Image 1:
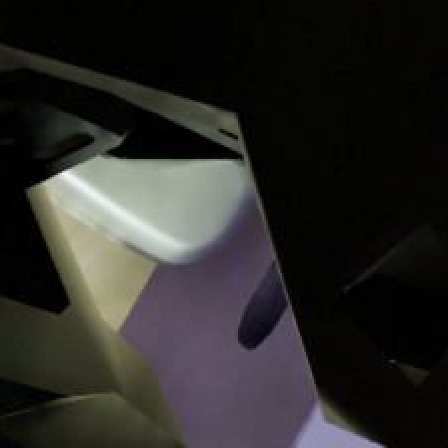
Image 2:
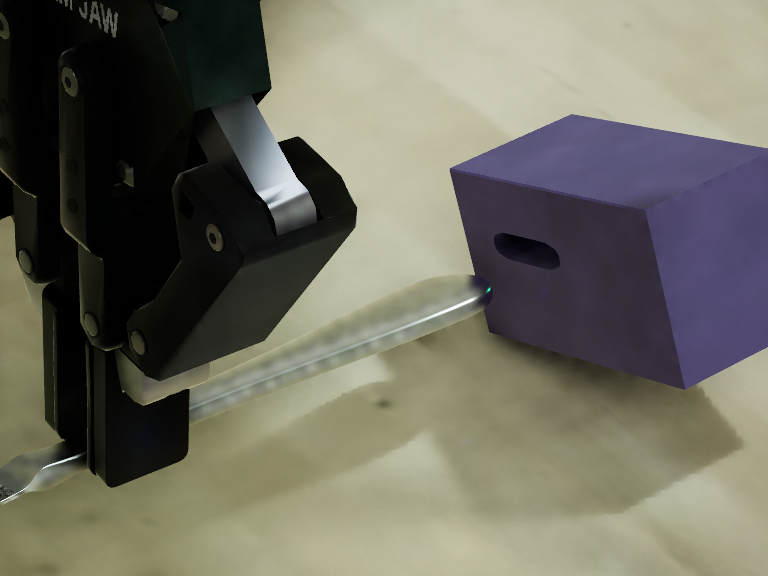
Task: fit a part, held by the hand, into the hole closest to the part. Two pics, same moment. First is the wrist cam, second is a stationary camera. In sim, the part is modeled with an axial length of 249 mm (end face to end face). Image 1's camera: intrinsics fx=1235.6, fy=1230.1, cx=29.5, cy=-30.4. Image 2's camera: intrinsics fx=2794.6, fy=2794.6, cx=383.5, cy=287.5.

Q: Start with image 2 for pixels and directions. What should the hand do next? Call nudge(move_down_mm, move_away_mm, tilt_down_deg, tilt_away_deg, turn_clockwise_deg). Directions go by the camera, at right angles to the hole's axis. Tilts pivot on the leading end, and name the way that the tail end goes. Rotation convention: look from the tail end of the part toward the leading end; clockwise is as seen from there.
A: nudge(-2.1, -6.9, 2, 1, 0)
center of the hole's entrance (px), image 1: (283, 276)
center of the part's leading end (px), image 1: (242, 213)
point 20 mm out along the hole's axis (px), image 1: (203, 237)
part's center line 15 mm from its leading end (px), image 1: (182, 183)
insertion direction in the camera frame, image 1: [0.71, 0.43, 0.55]
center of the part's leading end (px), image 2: (481, 282)
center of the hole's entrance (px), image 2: (526, 251)
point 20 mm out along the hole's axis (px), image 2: (457, 283)
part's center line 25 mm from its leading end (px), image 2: (394, 319)
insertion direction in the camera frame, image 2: [0.81, -0.37, 0.46]
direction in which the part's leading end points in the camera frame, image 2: [0.81, -0.34, 0.48]
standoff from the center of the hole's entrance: 10 mm
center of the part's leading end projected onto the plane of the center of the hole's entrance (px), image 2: (516, 265)
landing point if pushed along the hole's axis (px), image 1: (282, 233)
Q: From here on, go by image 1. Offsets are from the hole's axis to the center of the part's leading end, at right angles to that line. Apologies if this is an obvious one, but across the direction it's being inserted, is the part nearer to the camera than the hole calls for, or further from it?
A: further
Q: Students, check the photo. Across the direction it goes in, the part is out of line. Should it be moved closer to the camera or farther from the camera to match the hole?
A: Closer
